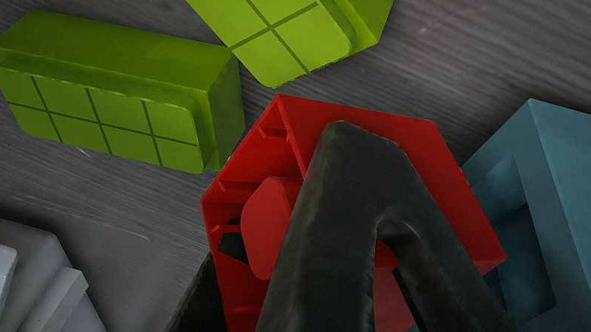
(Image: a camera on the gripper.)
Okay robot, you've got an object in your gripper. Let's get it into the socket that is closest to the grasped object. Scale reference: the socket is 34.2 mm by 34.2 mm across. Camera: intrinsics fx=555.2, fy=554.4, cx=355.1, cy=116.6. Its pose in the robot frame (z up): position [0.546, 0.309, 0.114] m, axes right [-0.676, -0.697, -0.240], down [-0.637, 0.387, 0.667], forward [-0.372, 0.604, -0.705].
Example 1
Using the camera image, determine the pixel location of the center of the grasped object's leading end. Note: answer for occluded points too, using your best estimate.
[433, 227]

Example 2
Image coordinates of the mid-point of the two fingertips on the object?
[306, 192]

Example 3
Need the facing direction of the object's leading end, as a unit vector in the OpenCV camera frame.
[0.76, 0.13, 0.64]

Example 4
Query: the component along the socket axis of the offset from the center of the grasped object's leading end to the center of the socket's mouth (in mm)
13.4 mm

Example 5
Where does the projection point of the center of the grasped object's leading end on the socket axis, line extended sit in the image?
[431, 248]

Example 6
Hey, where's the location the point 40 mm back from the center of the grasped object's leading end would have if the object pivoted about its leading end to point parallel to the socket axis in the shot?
[249, 196]

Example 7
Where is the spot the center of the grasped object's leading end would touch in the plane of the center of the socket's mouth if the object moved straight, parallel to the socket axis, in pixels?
[485, 235]

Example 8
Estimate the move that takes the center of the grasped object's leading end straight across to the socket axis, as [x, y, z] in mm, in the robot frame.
[-1.9, 1.4, 3.8]

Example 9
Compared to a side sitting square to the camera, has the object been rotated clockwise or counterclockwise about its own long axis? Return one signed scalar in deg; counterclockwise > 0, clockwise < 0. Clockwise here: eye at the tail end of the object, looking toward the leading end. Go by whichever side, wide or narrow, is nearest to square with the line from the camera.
31

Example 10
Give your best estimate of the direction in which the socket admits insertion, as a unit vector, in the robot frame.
[-0.88, -0.35, -0.32]

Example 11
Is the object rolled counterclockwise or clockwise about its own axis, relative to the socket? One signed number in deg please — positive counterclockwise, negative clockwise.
6

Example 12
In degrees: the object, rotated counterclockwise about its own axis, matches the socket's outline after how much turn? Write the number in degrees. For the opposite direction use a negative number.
-6

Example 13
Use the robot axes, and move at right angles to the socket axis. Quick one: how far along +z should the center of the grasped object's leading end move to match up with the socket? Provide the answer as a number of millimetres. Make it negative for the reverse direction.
3.8

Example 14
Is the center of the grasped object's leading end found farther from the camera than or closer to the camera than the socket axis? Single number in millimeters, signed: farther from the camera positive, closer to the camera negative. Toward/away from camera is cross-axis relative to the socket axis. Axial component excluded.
0.3

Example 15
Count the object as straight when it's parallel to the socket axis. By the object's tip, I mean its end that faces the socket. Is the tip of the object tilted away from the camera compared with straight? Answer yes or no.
yes

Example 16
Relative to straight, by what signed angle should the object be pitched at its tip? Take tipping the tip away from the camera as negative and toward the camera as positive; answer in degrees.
+19°

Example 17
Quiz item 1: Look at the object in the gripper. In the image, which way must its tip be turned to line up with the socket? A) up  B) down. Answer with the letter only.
B

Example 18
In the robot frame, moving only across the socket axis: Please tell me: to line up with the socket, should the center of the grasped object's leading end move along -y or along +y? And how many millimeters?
+y, 1.4 mm

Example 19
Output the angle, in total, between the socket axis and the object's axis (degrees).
20°
